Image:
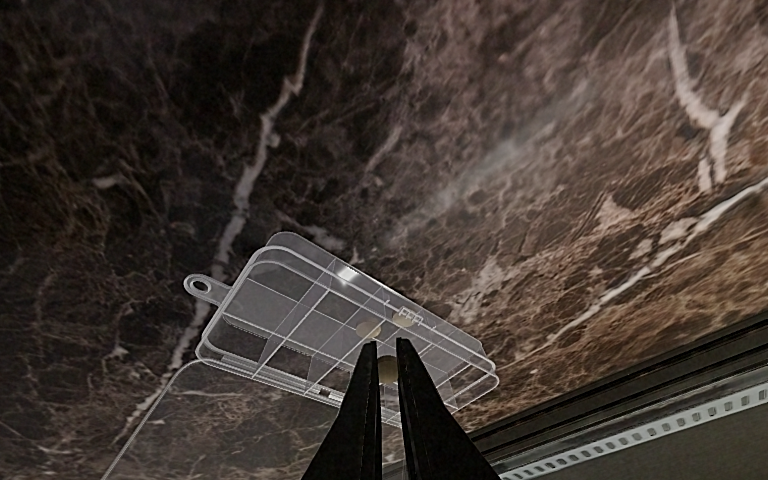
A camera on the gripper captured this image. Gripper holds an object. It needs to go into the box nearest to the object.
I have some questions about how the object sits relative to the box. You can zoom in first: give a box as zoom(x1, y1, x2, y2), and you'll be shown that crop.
zoom(330, 300, 470, 440)
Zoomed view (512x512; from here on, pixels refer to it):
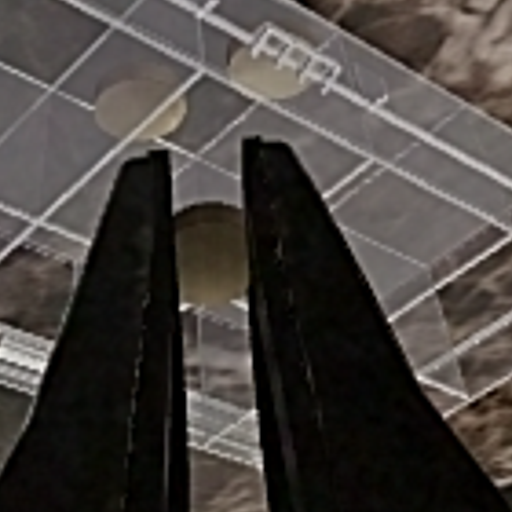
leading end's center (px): x=208, y=233
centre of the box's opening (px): x=204, y=190
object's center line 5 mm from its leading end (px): x=210, y=269
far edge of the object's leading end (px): x=211, y=274
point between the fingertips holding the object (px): x=205, y=192
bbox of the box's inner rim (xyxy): [42, 72, 370, 287]
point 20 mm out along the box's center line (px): x=218, y=379
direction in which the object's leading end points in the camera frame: [-0.04, -0.30, 0.95]
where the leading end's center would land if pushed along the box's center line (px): x=207, y=214
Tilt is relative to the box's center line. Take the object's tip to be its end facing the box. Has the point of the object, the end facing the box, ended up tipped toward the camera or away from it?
Away from it
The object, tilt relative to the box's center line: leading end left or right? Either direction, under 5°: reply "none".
none
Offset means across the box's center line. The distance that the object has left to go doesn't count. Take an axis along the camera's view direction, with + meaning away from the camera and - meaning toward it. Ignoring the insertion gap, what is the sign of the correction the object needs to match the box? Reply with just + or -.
-
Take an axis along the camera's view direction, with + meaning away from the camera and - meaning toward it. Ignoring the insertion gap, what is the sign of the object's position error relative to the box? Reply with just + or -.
+
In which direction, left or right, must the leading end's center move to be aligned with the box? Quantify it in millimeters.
left, 0.1 mm
